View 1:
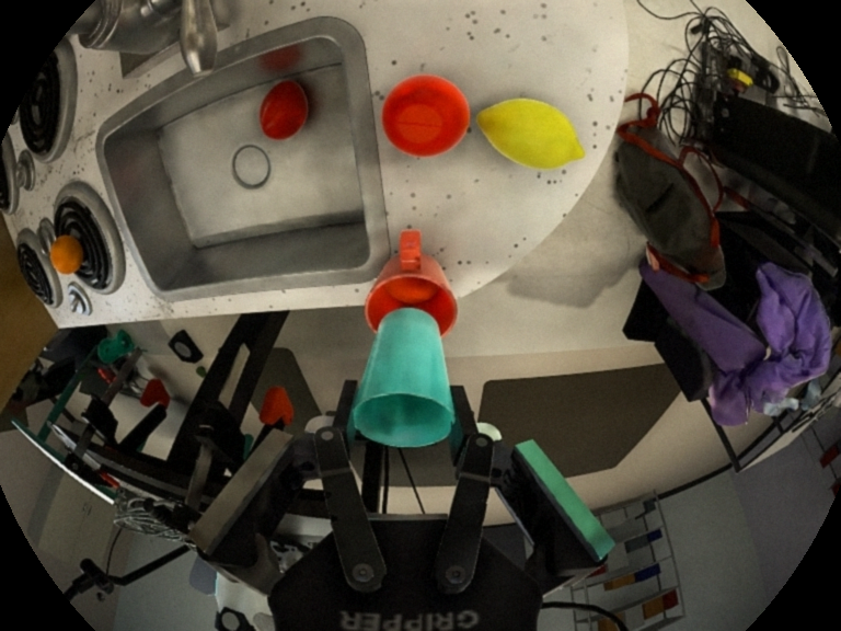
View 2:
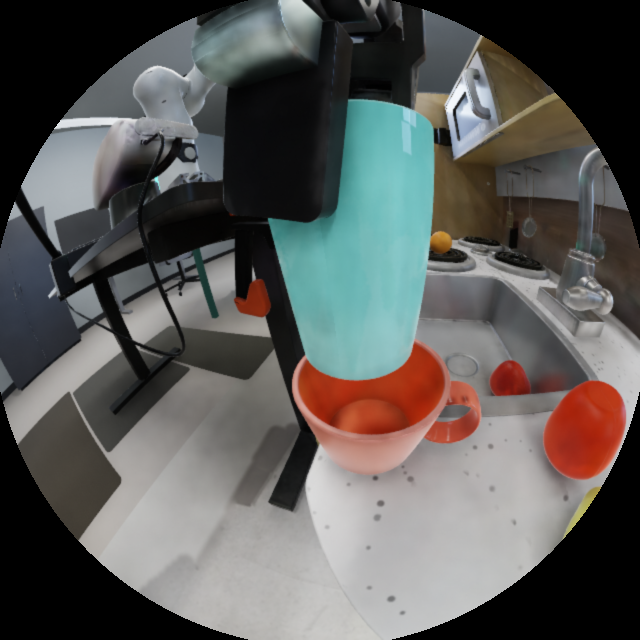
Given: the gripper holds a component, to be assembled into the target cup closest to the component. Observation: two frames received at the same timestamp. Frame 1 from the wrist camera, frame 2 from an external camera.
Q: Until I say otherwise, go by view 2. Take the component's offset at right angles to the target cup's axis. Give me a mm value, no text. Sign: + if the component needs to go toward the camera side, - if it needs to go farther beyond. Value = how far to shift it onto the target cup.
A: 1.9
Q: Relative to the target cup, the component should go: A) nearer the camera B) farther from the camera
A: A
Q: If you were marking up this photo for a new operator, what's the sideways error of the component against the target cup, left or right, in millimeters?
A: Left, 4.6 mm
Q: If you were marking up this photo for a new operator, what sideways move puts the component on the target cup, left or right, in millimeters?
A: Right, 4.6 mm
